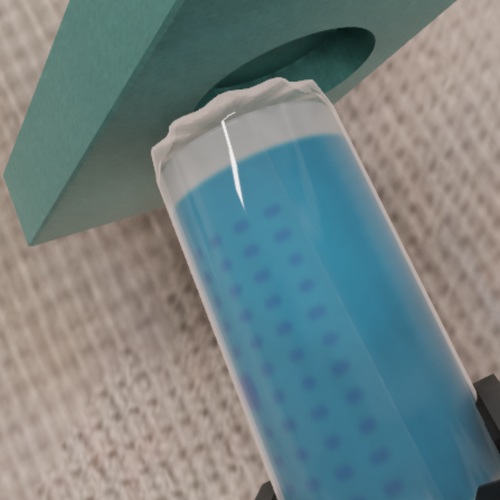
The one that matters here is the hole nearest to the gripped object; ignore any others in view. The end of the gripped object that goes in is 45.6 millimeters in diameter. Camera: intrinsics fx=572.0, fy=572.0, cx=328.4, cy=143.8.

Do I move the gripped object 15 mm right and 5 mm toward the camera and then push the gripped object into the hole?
Not yet. Tilt the gripped object's rear end 5° away from the camera, pivoting on its leading end. Then make that move, and push it straight in.
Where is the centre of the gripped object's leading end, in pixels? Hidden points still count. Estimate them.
(238, 123)
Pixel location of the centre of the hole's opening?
(286, 83)
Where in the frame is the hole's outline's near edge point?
(276, 47)
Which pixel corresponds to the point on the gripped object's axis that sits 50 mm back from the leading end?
(323, 317)
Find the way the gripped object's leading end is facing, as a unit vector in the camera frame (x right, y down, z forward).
[-0.42, -0.87, 0.27]
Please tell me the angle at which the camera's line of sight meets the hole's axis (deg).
72°
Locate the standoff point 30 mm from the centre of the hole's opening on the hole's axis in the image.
(341, 196)
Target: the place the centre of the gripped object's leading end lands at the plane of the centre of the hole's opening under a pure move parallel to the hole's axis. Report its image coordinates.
(234, 114)
